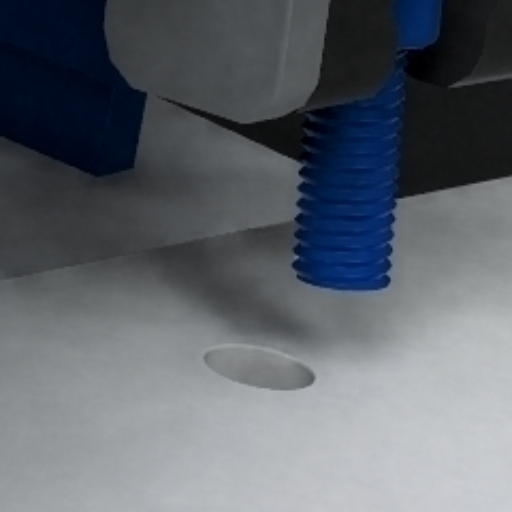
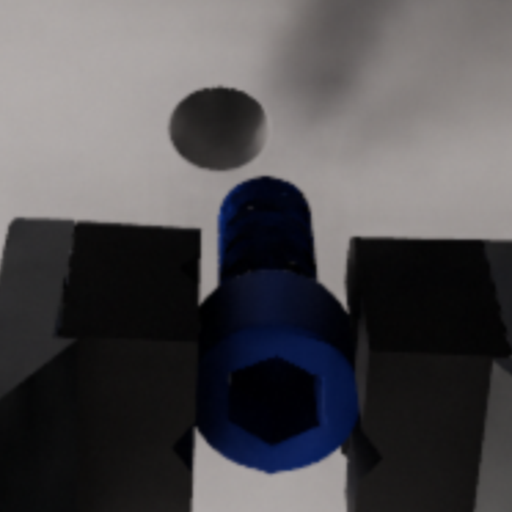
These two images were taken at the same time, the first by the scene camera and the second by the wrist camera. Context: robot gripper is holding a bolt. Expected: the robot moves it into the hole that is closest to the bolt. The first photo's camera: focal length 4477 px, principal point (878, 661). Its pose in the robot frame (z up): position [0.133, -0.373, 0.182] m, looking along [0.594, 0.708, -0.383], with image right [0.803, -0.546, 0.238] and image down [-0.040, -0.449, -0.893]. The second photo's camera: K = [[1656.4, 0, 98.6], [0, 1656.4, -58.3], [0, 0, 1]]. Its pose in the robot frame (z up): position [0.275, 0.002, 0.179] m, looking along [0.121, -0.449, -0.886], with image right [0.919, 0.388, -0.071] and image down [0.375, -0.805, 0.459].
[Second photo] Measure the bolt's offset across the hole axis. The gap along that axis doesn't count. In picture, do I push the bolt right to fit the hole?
No

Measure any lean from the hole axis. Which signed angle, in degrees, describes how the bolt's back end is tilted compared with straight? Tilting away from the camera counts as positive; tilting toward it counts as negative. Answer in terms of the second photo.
-9°

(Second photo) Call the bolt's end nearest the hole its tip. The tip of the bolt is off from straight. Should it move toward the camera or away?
toward

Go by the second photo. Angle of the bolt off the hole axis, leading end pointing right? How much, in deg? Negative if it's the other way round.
0

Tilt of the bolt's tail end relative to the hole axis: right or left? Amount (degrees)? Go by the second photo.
0°

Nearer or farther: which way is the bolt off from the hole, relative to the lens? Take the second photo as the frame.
Farther

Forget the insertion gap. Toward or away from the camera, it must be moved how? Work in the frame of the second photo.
Toward the camera
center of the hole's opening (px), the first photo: (259, 366)
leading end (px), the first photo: (340, 278)
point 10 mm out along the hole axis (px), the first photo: (282, 252)
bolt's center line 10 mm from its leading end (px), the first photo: (349, 158)
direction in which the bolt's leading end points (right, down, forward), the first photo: [-0.11, 0.94, 0.31]
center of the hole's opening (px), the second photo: (219, 129)
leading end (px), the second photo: (264, 214)
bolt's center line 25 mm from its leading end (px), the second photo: (273, 375)
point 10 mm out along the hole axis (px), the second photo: (218, 194)
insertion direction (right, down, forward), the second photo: [0.07, -0.46, 0.89]
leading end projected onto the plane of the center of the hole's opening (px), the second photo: (263, 160)
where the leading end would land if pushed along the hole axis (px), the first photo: (321, 372)
